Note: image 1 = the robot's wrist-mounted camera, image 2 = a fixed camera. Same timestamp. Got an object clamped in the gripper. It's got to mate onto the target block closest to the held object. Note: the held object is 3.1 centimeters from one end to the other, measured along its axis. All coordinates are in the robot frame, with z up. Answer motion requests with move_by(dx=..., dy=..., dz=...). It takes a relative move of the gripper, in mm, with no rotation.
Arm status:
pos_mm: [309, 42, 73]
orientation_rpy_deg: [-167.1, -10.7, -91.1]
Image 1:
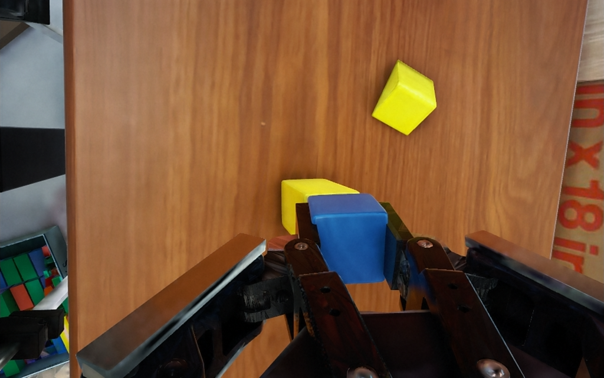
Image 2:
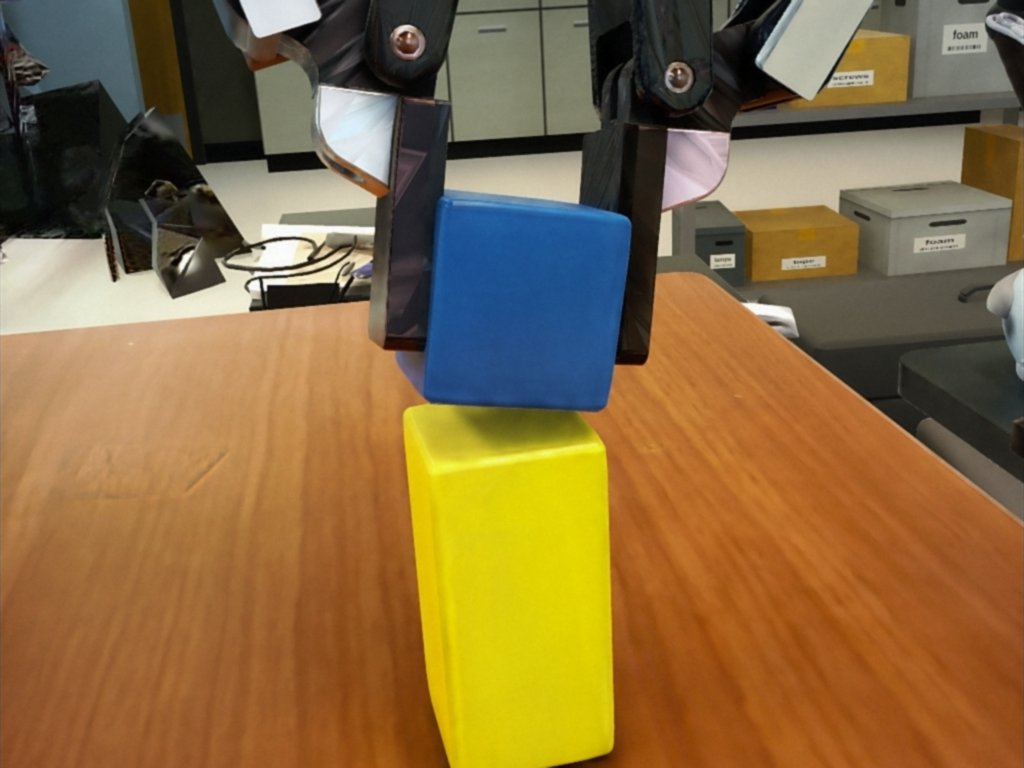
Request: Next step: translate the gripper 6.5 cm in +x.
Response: move_by(dx=65, dy=0, dz=0)

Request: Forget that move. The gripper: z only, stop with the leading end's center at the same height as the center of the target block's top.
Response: move_by(dx=0, dy=0, dz=-6)
